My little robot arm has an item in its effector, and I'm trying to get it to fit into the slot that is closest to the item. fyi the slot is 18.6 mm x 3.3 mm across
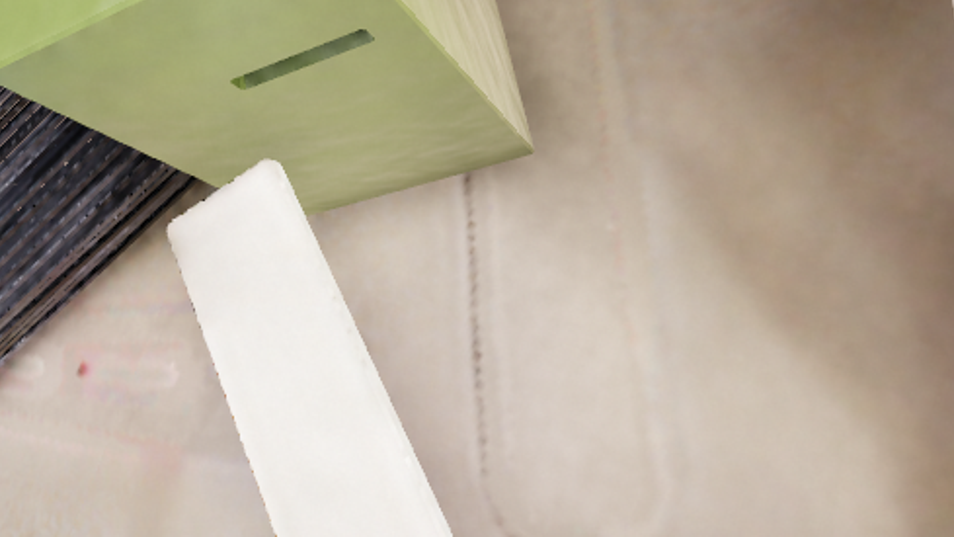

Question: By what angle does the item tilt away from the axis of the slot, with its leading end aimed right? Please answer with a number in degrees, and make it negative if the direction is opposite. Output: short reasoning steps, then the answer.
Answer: Leading end at (219, 192)
30 mm back along its center line: (314, 424)
If it were straight, that would be at (234, 445)
The difference has a component of 82.0 px right
At about 9.04 px/mm, that's 82.0 / 9.04 = 9.1 mm
Its back end leans asin(9.1 / 30) = 18° that way, so its leading end points left
So: -18

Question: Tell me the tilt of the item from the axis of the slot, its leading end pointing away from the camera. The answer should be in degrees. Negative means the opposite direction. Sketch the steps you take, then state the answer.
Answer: If it were straight, the item would be seen about 69° from end-on
It's seen about 66° from end-on
Its back end leans 69 - 66 = 3° closer to the camera, so its leading end points farther from the camera
So: 3

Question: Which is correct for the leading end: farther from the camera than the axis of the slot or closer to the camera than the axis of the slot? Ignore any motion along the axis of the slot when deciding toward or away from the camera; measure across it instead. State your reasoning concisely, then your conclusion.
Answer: Leading end at (219, 192), slot at (299, 61)
Gap along the axis ≈ 10.9 mm
Pushed straight in, it lands at (215, 116)
Its miss has a component of 47.6 px farther from the camera
Scale that way ≈ 3.75 px/mm
Offset = 47.6 / 3.75 = 12.7 mm
So: Farther

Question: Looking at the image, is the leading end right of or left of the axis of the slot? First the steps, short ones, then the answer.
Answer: Leading end at (219, 192), slot at (299, 61)
Gap along the axis ≈ 10.9 mm
Pushed straight in, it lands at (215, 116)
Its miss has a component of 88.8 px left
Scale that way ≈ 7.87 px/mm
Offset = 88.8 / 7.87 = 11.3 mm
So: Left
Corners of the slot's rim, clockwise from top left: (228, 81), (364, 27), (376, 40), (242, 90)
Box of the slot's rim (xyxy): [228, 27, 376, 90]
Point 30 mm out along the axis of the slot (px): (329, 313)
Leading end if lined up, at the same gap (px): (309, 144)
